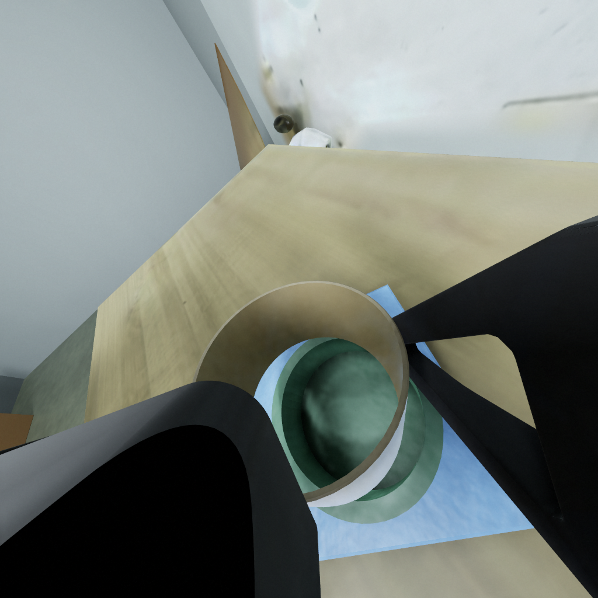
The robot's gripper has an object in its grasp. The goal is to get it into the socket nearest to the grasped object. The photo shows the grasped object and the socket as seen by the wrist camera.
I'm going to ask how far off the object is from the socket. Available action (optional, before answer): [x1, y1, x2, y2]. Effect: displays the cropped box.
[210, 260, 520, 570]
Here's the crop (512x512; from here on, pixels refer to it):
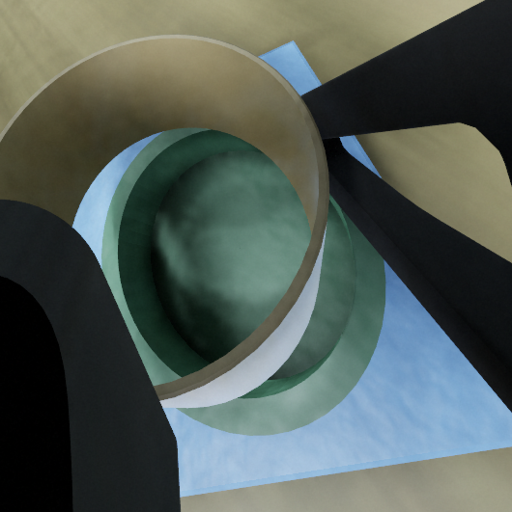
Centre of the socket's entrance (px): (219, 239)
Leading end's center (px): (179, 231)
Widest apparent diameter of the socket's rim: 273 px
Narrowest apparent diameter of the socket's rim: 233 px
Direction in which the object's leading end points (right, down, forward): [0.30, 0.67, 0.68]
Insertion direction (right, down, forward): [0.45, 0.49, 0.75]
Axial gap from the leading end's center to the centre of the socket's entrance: 18 mm
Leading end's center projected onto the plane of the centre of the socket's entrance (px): (198, 238)
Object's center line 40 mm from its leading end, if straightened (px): (113, 208)

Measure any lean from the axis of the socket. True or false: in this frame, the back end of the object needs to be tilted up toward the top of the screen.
False

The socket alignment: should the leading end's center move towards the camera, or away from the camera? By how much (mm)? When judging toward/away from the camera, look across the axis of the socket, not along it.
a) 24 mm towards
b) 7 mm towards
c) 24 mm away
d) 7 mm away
b

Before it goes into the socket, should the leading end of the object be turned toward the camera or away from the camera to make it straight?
toward

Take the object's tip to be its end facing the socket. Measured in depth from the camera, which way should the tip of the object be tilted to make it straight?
Toward the camera
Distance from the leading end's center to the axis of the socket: 8 mm
